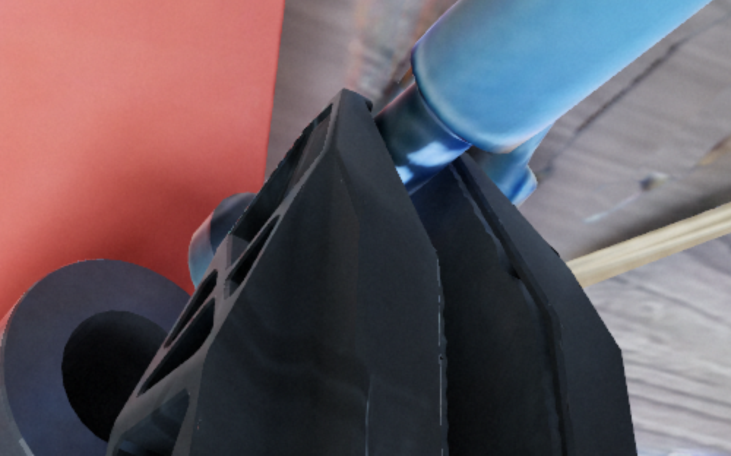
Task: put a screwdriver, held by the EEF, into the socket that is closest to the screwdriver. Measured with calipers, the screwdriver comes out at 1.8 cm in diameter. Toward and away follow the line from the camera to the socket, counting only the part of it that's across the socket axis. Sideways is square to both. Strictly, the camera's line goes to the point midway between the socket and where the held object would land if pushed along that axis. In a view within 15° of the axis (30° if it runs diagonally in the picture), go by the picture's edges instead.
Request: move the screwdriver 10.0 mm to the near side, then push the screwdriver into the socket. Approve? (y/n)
No. Tilt the screwdriver's tail end 3° to the near side, pivoting on its leading end. Then make that move, and guide it straight in.
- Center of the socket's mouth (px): (129, 377)
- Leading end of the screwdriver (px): (247, 278)
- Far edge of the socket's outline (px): (174, 339)
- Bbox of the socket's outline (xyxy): [61, 310, 193, 451]
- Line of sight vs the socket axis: 35°
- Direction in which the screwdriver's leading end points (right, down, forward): [-0.53, 0.58, 0.62]
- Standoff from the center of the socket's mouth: 17.9 mm
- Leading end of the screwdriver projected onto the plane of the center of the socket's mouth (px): (177, 338)
